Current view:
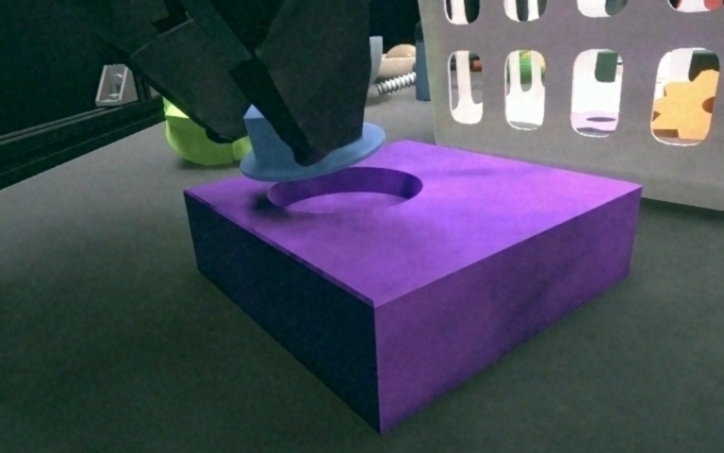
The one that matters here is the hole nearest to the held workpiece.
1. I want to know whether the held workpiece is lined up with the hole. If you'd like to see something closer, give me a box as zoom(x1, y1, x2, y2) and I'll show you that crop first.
zoom(120, 40, 520, 440)
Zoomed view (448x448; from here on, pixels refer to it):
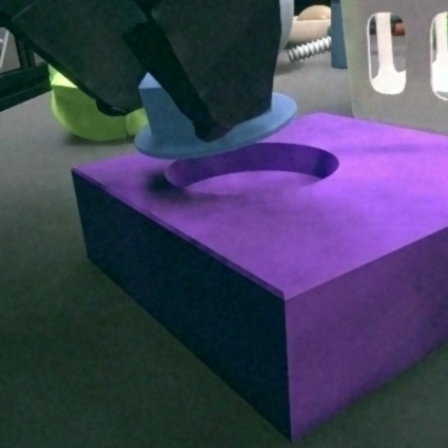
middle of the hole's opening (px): (252, 164)
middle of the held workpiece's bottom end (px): (216, 126)
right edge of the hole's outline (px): (337, 158)
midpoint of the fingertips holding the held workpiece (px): (196, 113)
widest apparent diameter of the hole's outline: 174 px
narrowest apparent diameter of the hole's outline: 51 px
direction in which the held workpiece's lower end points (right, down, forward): [0.19, 0.87, 0.46]
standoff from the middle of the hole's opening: 10.5 mm
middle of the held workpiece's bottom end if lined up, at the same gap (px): (249, 118)
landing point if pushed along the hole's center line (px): (221, 174)
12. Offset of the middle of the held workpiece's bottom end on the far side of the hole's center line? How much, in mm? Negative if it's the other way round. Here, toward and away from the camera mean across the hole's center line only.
-5.6
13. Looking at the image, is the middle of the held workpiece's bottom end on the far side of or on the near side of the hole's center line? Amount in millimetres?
5.6 mm to the near side
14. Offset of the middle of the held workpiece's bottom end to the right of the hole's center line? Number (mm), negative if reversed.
-6.9
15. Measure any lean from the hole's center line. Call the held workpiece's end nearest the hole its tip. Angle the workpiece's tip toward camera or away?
toward
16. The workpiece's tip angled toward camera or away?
away
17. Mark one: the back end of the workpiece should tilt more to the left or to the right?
right
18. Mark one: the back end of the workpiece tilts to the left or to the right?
left
